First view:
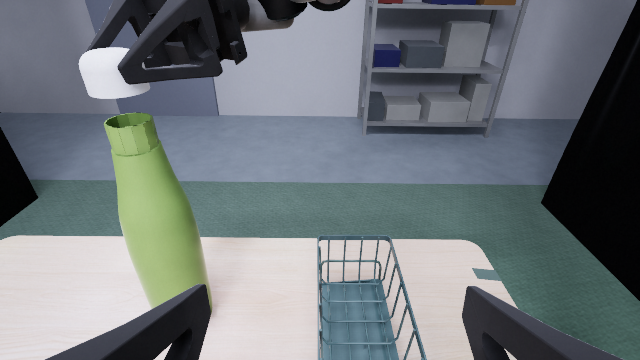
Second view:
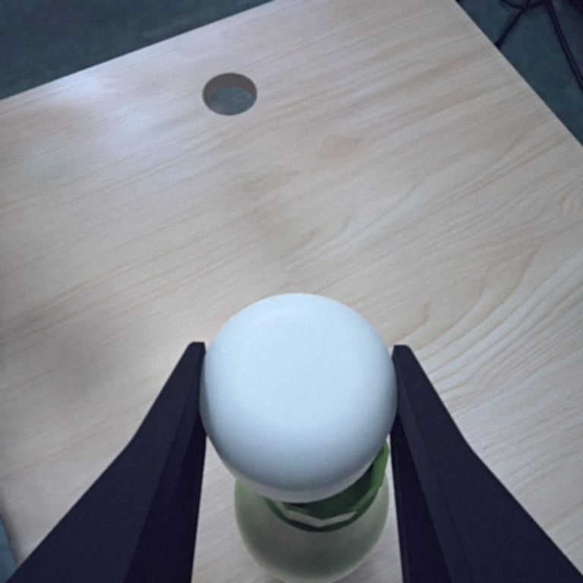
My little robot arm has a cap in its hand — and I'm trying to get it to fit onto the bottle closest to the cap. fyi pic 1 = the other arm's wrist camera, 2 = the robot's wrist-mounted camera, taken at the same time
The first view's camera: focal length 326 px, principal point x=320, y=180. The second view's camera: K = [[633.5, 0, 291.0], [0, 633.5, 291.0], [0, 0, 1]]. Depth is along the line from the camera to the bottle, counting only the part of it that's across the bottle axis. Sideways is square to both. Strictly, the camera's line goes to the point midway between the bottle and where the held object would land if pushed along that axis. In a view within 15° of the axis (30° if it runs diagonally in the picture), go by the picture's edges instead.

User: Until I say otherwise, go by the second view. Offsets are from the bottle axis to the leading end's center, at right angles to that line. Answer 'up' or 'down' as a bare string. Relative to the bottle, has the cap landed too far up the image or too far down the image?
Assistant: up
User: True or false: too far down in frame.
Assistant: False
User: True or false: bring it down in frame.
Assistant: True
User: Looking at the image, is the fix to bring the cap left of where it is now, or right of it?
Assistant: The fix is to bring it right.
